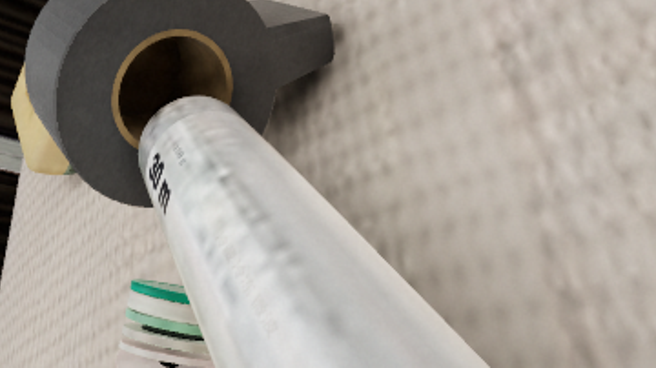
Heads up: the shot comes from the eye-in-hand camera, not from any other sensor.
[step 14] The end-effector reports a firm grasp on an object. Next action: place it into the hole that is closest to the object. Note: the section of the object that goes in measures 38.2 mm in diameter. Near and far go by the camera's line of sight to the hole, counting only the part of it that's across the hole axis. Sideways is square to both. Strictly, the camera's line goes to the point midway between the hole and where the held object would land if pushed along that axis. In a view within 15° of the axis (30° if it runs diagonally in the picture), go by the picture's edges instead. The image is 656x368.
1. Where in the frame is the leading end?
(192, 147)

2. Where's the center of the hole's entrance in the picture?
(174, 94)

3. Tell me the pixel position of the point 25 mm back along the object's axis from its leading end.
(213, 179)

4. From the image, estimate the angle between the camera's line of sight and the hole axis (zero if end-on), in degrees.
28.7°

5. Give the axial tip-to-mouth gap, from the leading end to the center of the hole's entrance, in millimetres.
5.1 mm

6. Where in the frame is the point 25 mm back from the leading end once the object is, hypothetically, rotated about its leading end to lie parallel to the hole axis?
(228, 176)

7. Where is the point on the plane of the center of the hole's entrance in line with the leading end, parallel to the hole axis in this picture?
(186, 142)

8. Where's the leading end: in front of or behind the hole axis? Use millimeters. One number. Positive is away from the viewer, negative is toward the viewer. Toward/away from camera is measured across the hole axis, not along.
14.6

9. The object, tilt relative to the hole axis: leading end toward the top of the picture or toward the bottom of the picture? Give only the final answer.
up

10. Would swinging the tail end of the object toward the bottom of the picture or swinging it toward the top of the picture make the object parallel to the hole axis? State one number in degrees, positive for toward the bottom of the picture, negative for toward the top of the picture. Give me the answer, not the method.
-7.5

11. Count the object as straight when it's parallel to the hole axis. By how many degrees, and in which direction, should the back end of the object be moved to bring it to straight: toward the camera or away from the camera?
8.3°, away from the camera

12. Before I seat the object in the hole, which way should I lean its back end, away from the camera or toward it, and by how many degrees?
Away from the camera, by 8.3 degrees.
